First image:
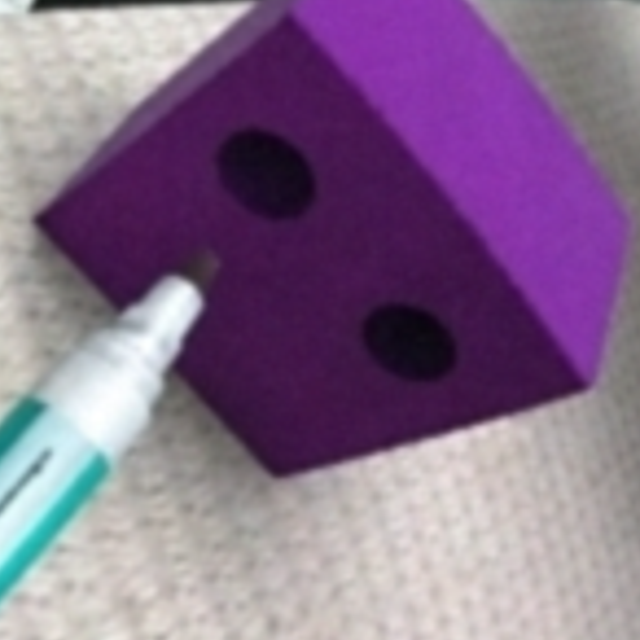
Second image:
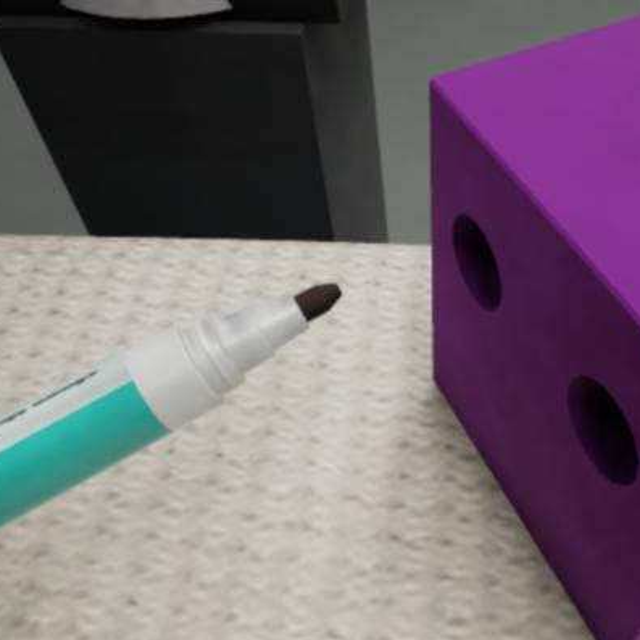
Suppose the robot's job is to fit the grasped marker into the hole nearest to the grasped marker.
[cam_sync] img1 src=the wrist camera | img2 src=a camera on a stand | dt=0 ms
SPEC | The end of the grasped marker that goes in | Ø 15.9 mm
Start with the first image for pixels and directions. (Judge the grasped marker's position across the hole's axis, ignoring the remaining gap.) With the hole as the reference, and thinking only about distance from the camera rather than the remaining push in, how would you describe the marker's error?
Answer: Closer to the camera than the target

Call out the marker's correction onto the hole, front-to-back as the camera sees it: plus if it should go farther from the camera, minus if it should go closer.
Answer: +5.0 mm

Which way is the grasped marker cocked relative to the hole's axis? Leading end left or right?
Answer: right

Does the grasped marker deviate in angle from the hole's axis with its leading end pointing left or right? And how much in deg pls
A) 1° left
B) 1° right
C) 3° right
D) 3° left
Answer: C

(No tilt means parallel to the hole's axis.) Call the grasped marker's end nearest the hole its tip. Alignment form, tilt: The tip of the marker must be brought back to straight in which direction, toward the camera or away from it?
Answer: The tip must be brought back 11° away from the camera.

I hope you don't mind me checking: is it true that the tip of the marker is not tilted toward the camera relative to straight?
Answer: No
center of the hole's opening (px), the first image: (265, 175)
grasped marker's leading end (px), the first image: (211, 256)
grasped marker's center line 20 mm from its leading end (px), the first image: (134, 352)
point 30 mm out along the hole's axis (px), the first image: (187, 288)
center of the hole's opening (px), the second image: (475, 263)
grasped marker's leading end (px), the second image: (339, 288)
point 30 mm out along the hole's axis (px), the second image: (325, 319)
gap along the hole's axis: 26.2 mm
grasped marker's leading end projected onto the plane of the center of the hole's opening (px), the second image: (473, 239)
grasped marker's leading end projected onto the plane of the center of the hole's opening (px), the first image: (278, 159)

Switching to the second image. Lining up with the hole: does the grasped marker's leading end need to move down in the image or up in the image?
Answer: down
